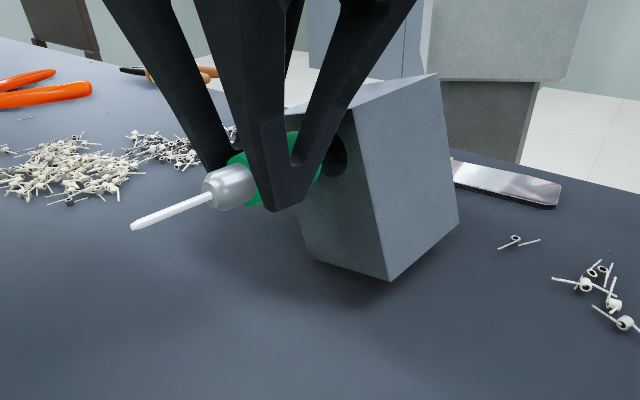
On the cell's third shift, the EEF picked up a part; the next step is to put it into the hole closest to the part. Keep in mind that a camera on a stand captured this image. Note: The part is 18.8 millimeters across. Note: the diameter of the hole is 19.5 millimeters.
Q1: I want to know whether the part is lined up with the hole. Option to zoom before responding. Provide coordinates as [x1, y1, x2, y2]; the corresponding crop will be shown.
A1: [100, 20, 400, 320]
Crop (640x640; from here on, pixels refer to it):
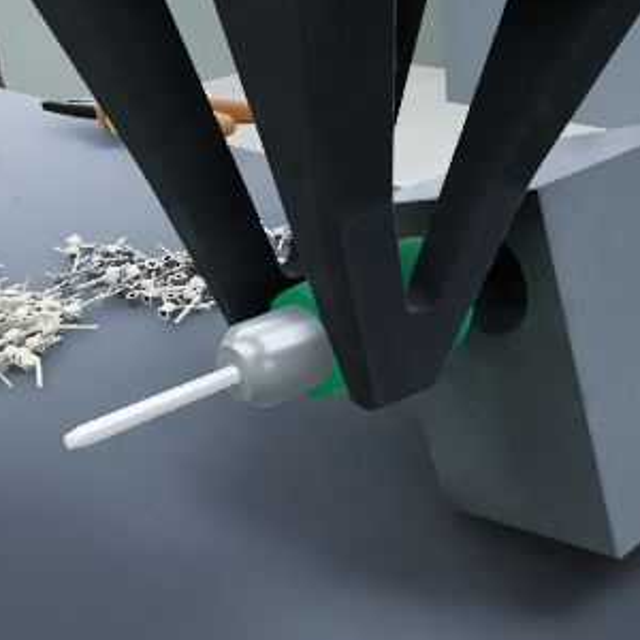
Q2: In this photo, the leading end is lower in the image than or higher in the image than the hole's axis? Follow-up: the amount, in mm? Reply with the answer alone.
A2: 2.0 mm higher
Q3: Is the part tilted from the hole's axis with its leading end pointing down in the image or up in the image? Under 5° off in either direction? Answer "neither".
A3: neither
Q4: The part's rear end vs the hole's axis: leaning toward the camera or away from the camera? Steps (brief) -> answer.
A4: If it were straight, the part would be seen about 54° from end-on
It's seen about 47° from end-on
Its rear end leans 54 - 47 = 7° toward the camera, so its leading end points away from the camera
=> Toward
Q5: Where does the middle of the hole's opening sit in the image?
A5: (484, 281)
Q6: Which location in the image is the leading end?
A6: (432, 292)
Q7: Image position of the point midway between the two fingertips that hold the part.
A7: (343, 379)
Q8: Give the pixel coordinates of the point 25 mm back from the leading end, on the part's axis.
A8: (315, 340)
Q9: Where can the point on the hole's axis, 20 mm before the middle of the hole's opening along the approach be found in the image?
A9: (393, 325)
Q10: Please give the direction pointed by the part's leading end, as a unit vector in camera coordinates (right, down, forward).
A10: [0.64, -0.35, 0.68]
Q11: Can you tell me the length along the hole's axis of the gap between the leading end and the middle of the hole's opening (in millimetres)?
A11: 9.4
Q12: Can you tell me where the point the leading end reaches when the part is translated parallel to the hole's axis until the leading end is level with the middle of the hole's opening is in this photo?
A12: (473, 273)
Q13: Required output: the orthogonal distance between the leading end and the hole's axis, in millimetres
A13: 2.7
